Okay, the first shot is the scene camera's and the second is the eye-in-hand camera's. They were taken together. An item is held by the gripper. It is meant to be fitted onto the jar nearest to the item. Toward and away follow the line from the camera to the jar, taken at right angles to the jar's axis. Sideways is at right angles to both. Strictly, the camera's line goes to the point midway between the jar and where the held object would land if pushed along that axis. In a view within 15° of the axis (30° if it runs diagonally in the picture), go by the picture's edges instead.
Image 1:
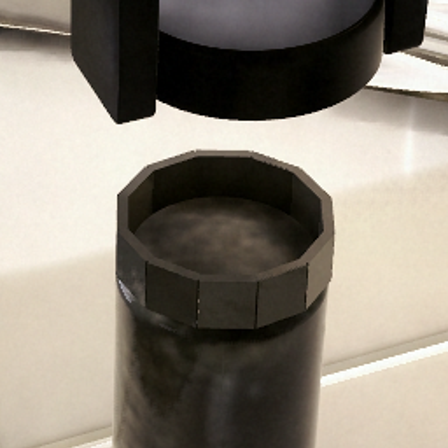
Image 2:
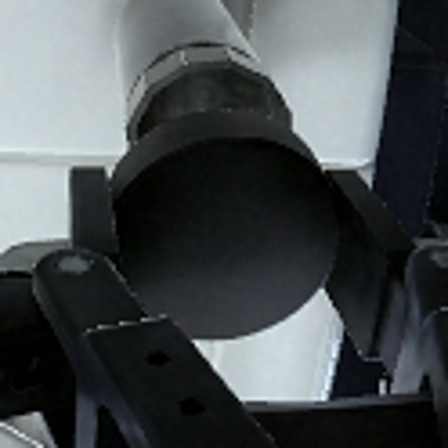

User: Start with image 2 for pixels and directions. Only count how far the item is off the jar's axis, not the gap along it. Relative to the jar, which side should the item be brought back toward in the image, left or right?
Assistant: Right
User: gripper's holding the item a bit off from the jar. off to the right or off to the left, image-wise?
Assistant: to the left
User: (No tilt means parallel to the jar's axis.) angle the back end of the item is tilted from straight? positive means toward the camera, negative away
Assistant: -4.0°
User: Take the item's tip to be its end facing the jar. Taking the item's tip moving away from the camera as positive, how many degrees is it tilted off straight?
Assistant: -4.0°
